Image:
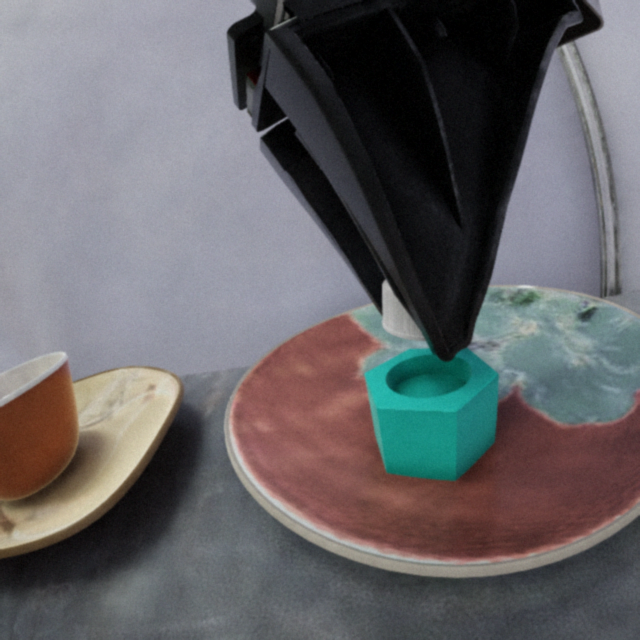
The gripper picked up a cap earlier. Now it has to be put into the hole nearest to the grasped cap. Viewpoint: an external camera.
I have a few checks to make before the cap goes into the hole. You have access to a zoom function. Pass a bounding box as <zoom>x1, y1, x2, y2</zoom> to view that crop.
<zoom>330, 240, 530, 440</zoom>
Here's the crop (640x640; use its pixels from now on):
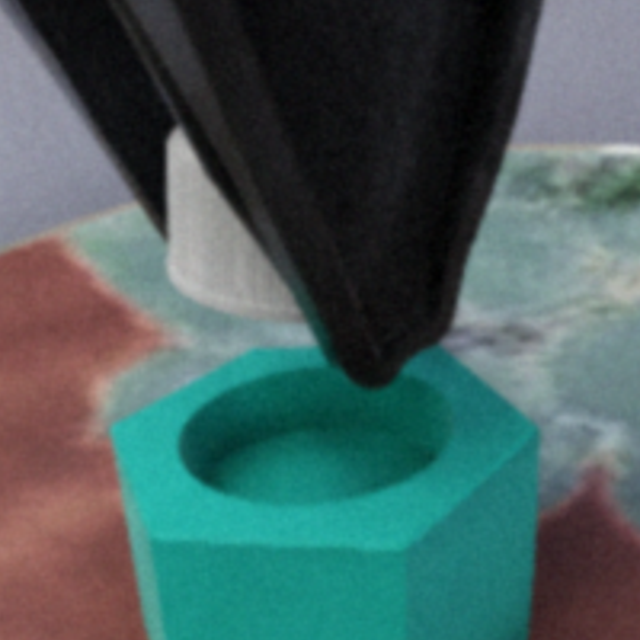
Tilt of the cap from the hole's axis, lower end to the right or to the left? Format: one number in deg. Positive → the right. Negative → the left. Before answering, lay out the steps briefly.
Lower end at [312, 266]
10 mm back along its center line: [313, 172]
If it were straight, that would be at [300, 173]
The difference has a component of 12.4 px to the right
At about 9.81 px/mm, that's 12.4 / 9.81 = 1.3 mm
Its tail end leans asin(1.3 / 10) = 7° that way, so its lower end points to the left
Final answer: -7
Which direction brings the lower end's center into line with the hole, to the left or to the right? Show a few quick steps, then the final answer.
Lower end at [312, 266], hole at [315, 427]
Gap along the axis ≈ 18.4 mm
Pushed straight in, it lands at [328, 423]
Its miss has a component of 12.9 px to the right
Scale that way ≈ 8.99 px/mm
Offset = 12.9 / 8.99 = 1.4 mm
Final answer: left
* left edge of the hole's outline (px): [177, 440]
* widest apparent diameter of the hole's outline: 277 px
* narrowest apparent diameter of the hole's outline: 137 px
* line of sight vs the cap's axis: 70°
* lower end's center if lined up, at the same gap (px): [299, 270]
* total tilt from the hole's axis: 7°
